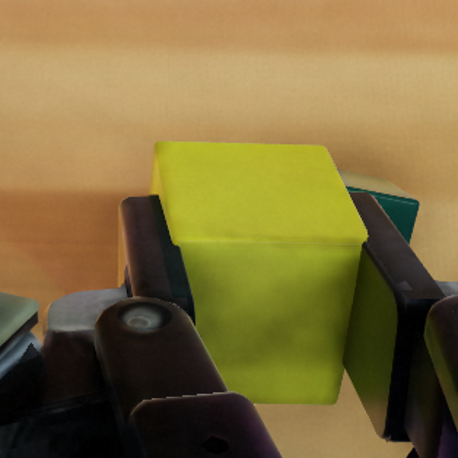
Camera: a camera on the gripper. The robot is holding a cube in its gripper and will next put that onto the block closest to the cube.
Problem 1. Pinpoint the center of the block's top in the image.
(319, 264)
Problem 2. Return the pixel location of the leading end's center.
(228, 220)
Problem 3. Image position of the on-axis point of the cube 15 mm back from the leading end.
(243, 272)
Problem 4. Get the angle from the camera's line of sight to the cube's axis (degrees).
34.8
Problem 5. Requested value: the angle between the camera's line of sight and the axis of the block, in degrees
15.6
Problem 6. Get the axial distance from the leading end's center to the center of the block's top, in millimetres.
9
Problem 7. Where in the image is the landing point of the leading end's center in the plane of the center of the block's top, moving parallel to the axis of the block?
(225, 211)
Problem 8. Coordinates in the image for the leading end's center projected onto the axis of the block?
(328, 276)
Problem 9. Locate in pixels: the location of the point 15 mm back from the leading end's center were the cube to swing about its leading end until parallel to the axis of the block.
(235, 237)
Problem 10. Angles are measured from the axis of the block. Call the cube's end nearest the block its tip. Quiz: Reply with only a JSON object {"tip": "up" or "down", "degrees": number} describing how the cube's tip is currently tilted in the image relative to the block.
{"tip": "up", "degrees": 22.8}
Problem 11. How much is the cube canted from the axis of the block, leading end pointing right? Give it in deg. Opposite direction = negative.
-5.8
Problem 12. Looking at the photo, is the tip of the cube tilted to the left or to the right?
To the left.
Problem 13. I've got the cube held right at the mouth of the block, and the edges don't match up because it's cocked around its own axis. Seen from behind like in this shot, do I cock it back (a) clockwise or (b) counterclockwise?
a
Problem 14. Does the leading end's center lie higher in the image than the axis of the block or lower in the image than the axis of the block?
Higher
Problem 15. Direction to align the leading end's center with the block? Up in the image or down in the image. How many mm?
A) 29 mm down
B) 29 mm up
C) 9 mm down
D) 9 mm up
C
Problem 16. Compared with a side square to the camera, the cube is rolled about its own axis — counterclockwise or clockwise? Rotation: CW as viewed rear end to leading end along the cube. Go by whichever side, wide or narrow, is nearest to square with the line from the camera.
Clockwise
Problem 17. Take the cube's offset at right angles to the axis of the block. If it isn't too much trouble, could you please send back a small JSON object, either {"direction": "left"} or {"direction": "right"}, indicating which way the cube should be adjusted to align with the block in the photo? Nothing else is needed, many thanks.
{"direction": "right"}
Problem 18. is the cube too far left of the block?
yes
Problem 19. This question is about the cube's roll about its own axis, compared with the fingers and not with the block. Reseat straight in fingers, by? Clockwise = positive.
-2.9°
